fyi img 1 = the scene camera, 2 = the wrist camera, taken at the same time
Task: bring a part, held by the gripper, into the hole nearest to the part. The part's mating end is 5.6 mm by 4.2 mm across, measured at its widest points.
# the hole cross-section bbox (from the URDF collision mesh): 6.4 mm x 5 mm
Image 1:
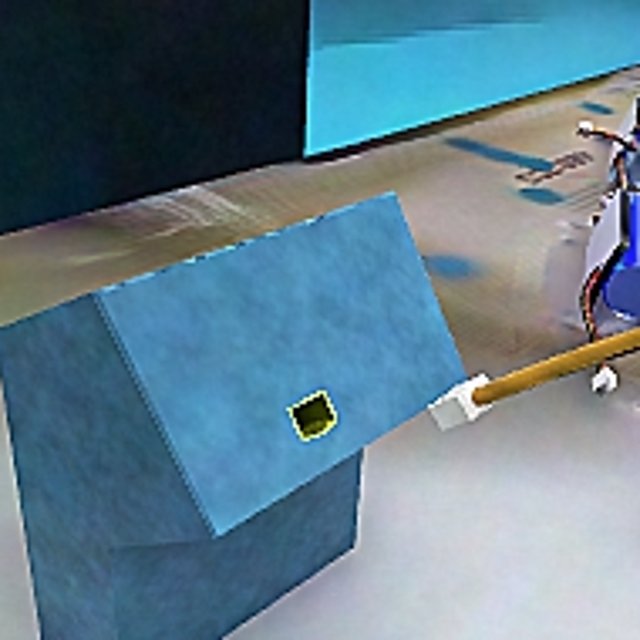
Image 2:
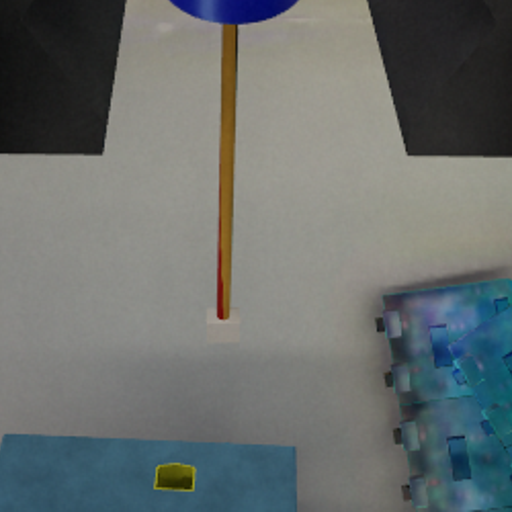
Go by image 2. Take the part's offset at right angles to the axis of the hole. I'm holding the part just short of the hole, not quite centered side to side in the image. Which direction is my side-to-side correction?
Leftward.
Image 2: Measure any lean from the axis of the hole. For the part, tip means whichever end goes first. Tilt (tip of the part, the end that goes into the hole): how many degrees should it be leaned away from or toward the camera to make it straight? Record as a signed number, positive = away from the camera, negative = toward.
-13°
